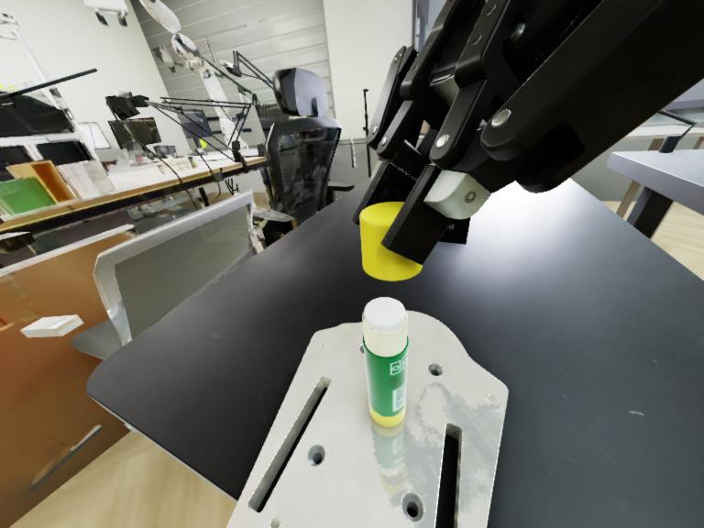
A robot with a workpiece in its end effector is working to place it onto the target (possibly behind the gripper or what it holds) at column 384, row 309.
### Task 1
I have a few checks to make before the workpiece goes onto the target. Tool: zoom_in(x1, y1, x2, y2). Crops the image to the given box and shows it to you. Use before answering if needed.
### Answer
zoom_in(280, 180, 490, 390)
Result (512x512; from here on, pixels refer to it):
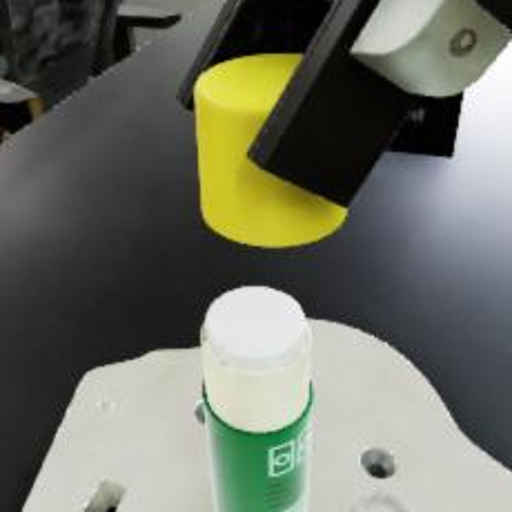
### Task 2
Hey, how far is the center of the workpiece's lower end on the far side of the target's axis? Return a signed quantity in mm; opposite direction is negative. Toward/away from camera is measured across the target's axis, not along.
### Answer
2.0
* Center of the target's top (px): (254, 317)
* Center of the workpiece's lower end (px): (272, 206)
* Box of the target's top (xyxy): [204, 284, 305, 354]
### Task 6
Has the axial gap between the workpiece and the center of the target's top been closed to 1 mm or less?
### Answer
No
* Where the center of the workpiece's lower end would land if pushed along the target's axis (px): (273, 311)
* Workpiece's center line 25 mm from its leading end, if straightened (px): (272, 98)
